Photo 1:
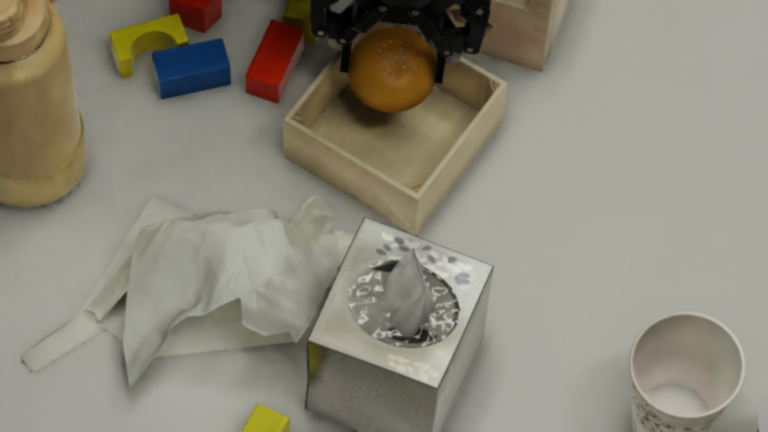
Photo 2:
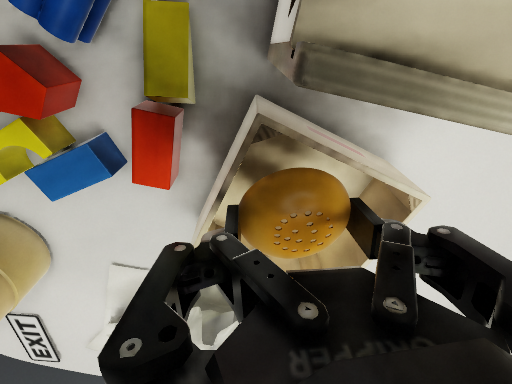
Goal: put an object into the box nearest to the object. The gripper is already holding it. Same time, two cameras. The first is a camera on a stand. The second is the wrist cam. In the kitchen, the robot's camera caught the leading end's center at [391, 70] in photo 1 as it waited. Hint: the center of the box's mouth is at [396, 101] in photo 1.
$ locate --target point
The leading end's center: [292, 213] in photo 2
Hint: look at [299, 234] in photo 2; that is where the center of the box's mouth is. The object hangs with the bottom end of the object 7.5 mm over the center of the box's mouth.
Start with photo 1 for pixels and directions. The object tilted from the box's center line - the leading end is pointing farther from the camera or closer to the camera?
farther
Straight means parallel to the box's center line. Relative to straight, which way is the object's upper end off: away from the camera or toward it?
Its upper end is off toward the camera.
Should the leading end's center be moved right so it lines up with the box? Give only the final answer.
yes
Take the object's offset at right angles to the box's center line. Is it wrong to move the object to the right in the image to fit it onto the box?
No
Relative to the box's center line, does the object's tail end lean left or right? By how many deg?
right, 2.2°
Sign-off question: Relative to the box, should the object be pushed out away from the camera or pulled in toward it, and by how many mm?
In toward the camera, 24 mm
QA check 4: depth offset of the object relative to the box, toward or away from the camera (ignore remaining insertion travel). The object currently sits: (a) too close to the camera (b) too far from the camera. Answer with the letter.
b
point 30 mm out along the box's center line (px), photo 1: [397, 82]
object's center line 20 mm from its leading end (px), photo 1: [393, 61]
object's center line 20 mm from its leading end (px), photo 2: [298, 236]
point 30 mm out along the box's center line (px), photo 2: [306, 264]
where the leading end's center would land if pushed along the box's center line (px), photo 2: [291, 207]
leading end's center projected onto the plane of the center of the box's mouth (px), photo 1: [391, 75]
